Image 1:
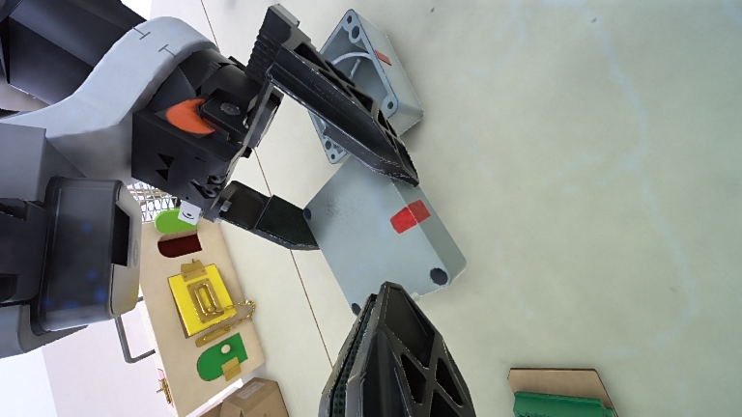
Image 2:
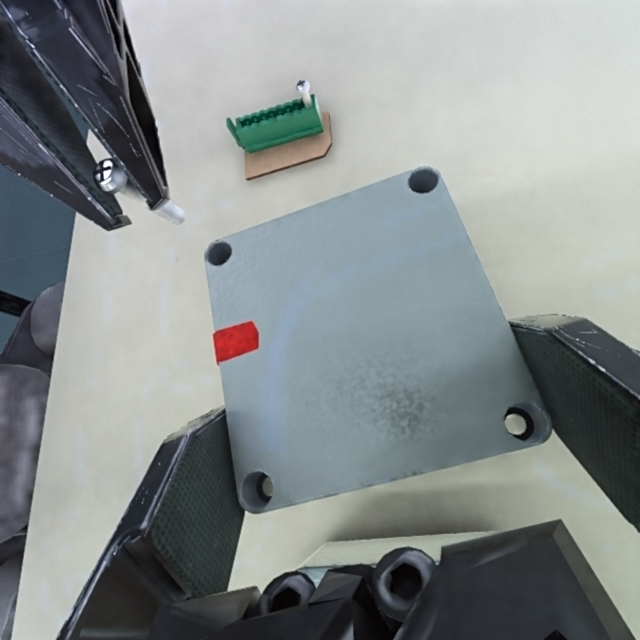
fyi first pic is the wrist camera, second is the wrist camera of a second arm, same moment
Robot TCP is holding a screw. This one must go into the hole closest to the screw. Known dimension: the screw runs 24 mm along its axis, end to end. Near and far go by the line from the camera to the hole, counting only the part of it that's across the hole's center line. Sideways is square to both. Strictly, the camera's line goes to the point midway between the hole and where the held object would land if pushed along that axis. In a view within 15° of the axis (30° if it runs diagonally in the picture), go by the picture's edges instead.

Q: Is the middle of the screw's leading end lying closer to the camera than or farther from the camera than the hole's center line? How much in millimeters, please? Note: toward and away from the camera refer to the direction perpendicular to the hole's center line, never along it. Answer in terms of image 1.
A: 0 mm
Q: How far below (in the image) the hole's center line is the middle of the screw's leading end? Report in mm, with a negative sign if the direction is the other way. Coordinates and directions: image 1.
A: -1
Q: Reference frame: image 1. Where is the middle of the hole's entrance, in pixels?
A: [438, 276]
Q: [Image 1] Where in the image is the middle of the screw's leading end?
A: [415, 296]
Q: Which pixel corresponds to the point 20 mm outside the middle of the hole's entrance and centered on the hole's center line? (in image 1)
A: [417, 297]
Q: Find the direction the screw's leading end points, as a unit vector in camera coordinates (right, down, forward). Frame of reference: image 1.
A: [0.63, 0.00, 0.78]
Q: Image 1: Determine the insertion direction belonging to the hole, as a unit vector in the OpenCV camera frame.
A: [0.62, -0.16, 0.77]
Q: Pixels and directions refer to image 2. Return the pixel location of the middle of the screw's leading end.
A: [180, 217]
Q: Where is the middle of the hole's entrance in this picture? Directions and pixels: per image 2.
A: [219, 253]
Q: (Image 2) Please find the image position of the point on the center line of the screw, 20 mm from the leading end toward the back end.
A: [117, 180]
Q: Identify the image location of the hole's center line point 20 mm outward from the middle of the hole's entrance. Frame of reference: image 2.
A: [180, 218]
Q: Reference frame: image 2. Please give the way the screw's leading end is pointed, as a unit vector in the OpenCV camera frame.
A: [0.29, 0.13, 0.95]
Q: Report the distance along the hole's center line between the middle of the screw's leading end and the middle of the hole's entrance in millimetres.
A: 21 mm
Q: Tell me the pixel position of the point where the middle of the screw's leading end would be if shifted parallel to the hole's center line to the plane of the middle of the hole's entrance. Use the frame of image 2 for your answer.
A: [220, 254]
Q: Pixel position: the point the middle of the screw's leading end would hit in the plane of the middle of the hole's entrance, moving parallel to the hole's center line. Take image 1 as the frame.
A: [437, 275]
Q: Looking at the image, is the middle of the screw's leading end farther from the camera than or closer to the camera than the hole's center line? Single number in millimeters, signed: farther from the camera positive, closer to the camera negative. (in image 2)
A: -1
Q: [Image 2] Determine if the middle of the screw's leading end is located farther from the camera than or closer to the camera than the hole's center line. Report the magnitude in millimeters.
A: Closer, 1 mm
